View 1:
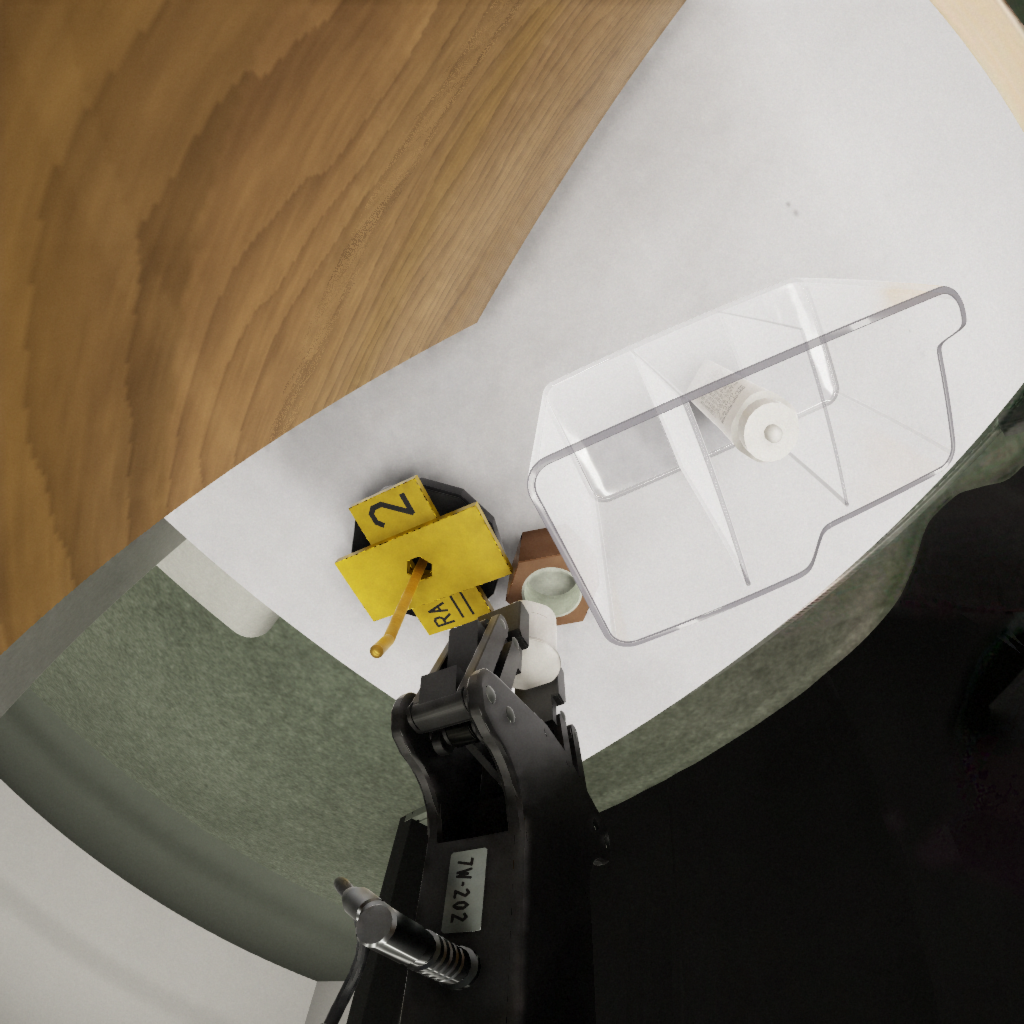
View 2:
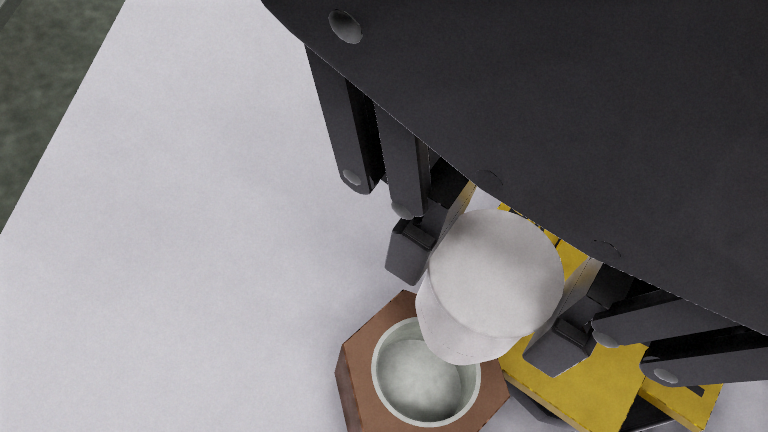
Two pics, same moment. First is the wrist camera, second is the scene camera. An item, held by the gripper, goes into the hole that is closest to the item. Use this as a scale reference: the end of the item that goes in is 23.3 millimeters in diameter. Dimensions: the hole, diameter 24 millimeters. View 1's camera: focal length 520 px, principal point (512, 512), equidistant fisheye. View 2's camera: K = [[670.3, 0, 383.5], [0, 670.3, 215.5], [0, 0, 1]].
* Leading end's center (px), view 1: (527, 623)
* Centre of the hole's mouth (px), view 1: (551, 593)
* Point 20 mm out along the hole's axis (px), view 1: (551, 621)
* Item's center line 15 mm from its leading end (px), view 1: (526, 646)
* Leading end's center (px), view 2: (466, 314)
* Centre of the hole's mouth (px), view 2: (426, 369)
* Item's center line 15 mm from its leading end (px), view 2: (483, 290)
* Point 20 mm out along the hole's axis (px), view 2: (444, 345)
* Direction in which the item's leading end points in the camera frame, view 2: [-0.11, 0.45, 0.89]
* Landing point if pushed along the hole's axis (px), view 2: (450, 336)
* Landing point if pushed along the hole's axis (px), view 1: (529, 600)
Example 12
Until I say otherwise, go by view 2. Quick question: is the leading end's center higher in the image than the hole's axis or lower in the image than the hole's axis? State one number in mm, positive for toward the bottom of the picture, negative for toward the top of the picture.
-8.3
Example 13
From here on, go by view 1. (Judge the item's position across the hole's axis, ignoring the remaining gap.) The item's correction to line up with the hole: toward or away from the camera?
Toward
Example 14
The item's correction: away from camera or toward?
Toward the camera.
